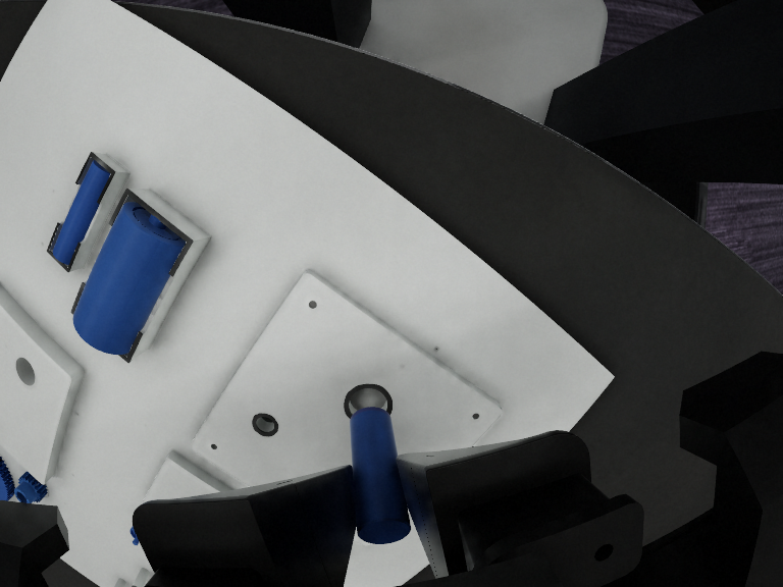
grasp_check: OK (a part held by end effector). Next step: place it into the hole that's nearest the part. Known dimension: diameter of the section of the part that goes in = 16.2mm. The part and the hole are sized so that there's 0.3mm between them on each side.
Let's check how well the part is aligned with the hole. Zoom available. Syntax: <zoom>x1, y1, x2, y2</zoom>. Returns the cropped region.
<zoom>270, 280, 530, 540</zoom>
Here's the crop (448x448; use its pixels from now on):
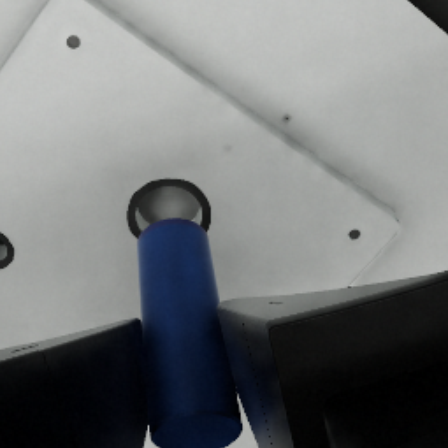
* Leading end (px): [172, 242]
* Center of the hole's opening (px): [169, 215]
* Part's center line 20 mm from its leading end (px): [181, 310]
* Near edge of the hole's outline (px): [168, 186]
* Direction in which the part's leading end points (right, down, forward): [-0.12, -0.45, 0.89]
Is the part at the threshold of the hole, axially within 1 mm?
No
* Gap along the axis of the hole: 24.1 mm
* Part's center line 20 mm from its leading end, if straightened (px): [174, 293]
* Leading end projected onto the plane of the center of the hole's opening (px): [171, 194]
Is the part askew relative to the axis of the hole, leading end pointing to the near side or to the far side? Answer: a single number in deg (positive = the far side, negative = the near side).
-14
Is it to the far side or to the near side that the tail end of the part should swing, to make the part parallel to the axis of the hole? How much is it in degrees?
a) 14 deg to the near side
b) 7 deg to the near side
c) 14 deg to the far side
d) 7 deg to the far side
a
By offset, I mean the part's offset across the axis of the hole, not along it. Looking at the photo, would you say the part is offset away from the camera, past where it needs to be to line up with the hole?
No
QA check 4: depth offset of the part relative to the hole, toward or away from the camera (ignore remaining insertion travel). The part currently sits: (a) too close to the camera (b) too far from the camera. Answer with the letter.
a
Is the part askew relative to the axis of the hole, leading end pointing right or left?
Left
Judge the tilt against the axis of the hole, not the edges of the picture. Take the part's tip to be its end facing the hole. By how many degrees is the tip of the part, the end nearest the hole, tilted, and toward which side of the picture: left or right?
3° to the left
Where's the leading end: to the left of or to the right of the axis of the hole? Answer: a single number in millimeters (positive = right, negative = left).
0.7
